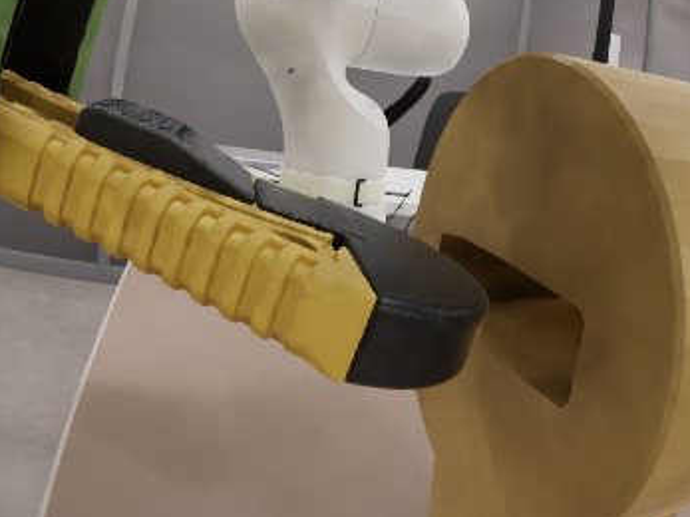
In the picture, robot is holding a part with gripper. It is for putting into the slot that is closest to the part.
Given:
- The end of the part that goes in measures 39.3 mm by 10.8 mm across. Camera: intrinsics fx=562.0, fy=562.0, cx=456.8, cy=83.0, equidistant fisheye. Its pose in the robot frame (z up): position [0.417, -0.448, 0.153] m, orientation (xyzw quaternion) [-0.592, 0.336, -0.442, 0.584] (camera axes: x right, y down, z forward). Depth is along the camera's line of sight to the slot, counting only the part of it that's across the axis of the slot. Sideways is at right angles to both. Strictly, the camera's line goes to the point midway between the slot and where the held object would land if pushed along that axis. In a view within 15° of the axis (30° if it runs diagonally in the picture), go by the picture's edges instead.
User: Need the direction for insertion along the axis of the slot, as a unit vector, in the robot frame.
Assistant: [0.72, -0.69, 0.00]
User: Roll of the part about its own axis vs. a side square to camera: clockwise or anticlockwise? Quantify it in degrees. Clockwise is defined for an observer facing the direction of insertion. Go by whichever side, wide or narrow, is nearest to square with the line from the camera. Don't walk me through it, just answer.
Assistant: 17° clockwise
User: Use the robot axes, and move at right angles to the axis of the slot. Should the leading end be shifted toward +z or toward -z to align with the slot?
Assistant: -z
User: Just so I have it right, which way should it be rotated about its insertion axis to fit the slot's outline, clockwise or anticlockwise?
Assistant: Anticlockwise
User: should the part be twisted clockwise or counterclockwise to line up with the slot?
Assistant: counterclockwise
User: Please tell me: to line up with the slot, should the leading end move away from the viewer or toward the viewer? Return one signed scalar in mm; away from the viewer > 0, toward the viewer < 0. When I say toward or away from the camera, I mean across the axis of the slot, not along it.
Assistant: +4
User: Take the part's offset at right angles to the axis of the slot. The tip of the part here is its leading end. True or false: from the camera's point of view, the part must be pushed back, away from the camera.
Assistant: True
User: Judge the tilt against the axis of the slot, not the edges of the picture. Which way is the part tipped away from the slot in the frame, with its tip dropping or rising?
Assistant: dropping
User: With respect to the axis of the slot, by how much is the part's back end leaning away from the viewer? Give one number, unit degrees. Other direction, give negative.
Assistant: -5
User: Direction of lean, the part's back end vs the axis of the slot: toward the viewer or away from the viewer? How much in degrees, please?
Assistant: 5° toward
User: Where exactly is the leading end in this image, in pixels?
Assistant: [461, 305]
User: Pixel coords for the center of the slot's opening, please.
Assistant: [491, 304]
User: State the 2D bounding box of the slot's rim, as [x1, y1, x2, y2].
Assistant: [432, 225, 588, 416]
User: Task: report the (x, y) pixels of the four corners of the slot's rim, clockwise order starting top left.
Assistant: [442, 225], [588, 304], [565, 416], [432, 302]
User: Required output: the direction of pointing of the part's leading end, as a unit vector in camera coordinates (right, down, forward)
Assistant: [0.85, 0.38, 0.36]
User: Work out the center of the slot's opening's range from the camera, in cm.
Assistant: 8.2 cm
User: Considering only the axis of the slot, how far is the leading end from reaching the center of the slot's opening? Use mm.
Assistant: 7 mm
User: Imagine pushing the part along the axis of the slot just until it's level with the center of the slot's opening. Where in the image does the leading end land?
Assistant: [505, 304]
